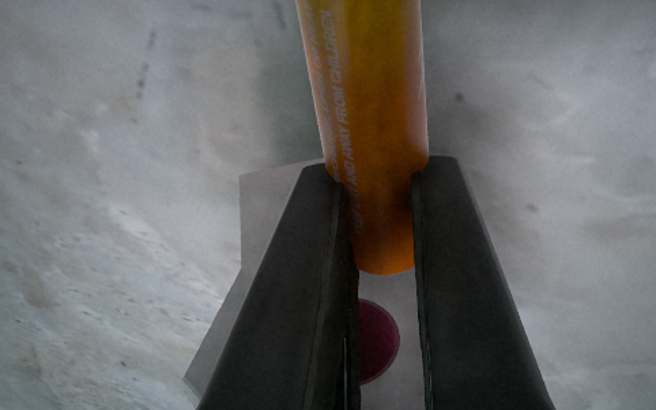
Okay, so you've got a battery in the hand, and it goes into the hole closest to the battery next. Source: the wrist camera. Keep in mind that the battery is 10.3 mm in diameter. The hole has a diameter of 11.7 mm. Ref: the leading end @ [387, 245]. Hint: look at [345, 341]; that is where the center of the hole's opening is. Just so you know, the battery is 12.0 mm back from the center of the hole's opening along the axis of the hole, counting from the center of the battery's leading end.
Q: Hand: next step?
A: Tilt the battery's tail end 4.6° away from the camera, pivoting on its leading end. Move the battery 6 mm left and 3 mm toward the camera. Then push it straight in.
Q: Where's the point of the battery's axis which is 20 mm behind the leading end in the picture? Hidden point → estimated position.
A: [372, 123]
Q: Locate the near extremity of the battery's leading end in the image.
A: [394, 282]
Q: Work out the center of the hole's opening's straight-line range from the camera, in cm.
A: 11.7 cm
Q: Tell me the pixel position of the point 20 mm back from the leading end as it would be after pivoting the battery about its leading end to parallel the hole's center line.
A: [370, 111]
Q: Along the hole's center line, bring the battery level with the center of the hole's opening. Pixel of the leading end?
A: [395, 309]
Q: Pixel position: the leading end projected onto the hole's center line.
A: [333, 277]
